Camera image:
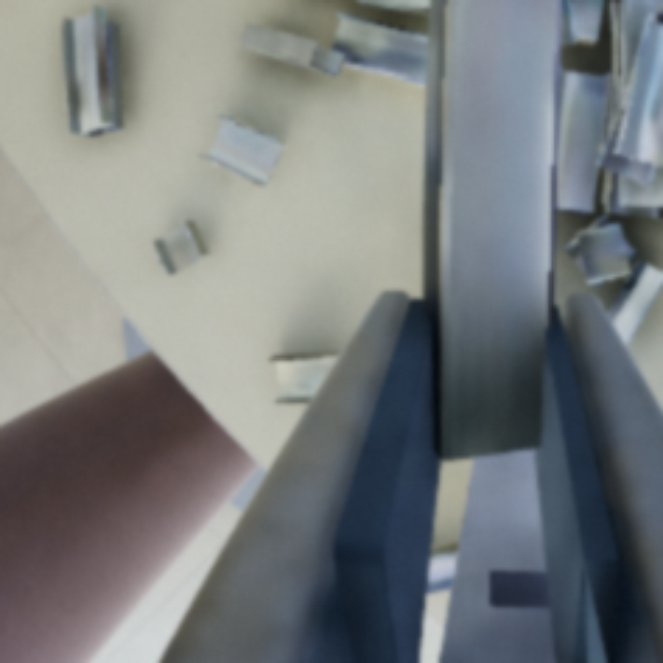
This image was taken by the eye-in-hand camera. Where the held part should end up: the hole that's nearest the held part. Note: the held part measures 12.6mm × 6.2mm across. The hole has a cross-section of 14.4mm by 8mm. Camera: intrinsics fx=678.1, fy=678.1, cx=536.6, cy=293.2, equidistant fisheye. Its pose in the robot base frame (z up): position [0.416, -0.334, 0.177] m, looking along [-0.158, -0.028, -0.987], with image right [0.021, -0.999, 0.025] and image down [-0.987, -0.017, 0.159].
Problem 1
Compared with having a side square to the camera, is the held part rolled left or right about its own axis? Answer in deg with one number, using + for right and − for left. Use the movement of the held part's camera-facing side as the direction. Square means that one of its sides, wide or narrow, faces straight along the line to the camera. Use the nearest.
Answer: 23

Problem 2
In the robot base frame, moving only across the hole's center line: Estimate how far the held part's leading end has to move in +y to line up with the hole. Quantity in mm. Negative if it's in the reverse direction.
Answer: -8

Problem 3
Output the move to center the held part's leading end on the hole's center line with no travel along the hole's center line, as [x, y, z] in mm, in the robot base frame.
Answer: [-0.1, -7.5, -0.1]

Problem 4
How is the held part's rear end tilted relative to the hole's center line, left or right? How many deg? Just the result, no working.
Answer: left, 1 degree

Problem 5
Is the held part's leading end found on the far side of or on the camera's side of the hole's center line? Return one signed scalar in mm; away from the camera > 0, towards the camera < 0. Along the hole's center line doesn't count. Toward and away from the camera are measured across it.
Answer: 0

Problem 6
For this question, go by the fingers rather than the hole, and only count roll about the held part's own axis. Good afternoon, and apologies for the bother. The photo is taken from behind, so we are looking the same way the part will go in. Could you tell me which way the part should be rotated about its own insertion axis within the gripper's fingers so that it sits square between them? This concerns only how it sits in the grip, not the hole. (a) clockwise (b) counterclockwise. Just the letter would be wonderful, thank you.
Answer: a

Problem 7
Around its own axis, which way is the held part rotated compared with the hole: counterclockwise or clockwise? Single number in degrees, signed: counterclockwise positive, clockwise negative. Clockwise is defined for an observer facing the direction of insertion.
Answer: 26

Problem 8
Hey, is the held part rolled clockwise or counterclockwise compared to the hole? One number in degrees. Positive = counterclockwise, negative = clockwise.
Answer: 26

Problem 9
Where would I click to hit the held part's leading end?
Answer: (488, 443)

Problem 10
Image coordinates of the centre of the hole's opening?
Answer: (548, 589)

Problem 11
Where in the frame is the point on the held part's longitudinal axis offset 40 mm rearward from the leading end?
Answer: (494, 69)

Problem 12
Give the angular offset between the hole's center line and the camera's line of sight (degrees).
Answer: 56 degrees

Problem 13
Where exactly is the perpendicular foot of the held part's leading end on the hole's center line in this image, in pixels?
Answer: (556, 445)

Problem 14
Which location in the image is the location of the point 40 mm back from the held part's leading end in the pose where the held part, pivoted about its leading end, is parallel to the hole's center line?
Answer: (500, 69)

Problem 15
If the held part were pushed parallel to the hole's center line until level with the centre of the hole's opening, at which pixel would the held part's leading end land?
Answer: (485, 588)

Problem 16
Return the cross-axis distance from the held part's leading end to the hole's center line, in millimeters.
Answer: 8 mm
